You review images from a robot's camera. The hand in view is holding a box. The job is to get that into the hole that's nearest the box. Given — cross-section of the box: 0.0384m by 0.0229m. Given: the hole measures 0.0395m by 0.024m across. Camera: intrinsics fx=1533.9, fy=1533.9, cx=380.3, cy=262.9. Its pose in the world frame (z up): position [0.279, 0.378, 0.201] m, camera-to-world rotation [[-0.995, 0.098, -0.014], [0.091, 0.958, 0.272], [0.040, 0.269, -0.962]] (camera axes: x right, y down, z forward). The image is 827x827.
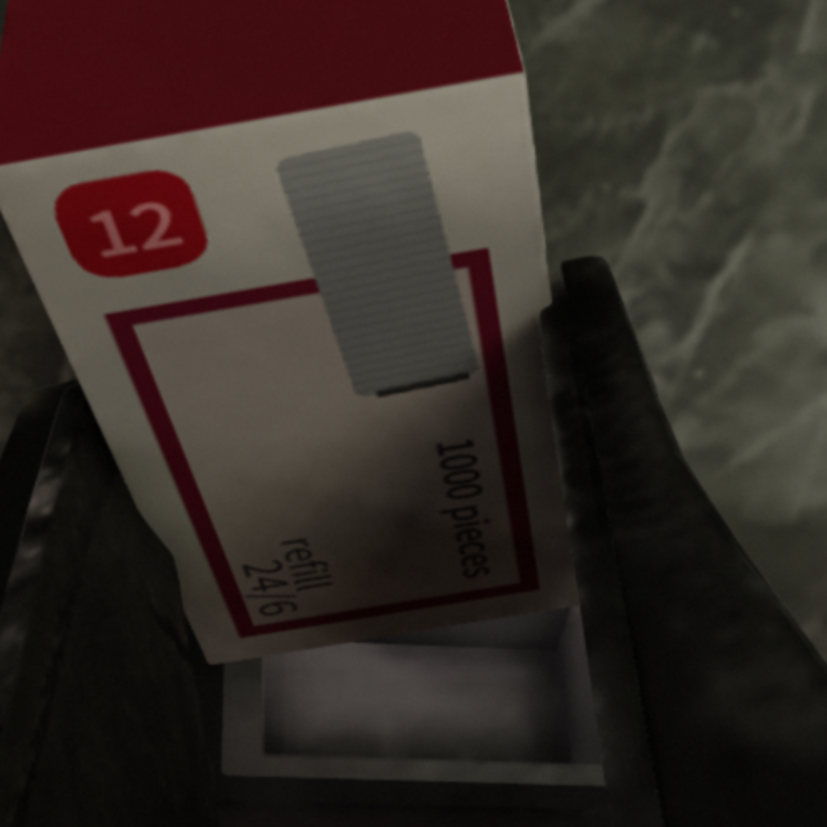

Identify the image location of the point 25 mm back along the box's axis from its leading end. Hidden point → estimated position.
[345, 391]
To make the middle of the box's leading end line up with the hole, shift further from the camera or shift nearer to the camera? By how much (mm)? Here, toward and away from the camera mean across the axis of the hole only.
4 mm further
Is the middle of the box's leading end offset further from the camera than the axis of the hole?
no
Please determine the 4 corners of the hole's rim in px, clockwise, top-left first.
[262, 575], [578, 590], [609, 764], [261, 754]
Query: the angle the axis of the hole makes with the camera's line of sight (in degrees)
35
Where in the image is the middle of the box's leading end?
[386, 542]
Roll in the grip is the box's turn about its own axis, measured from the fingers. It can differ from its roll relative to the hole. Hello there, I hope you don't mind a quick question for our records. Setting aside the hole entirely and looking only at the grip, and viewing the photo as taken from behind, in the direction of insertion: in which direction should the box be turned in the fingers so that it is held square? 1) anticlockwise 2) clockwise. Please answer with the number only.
2
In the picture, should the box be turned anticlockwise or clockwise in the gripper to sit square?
clockwise
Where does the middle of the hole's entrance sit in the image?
[429, 666]
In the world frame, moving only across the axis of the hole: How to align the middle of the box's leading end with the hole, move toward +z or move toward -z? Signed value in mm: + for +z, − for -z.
-2
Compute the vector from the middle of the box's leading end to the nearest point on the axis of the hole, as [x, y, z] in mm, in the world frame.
[-8.9, 1.0, -2.1]
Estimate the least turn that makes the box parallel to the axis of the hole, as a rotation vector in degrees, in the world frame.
[3, -8, -15]
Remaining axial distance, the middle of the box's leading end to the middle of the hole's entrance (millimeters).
25 mm
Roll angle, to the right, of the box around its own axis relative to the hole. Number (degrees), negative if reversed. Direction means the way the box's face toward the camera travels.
2
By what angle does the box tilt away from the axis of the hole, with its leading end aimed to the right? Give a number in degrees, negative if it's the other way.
16
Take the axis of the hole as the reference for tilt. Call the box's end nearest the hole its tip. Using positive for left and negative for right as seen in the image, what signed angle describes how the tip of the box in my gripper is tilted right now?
-16°
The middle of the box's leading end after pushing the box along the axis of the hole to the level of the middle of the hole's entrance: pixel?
[354, 676]
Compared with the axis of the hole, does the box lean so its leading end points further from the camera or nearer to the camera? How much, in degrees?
8° further
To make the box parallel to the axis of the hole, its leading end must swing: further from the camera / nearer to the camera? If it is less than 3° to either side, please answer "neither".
nearer
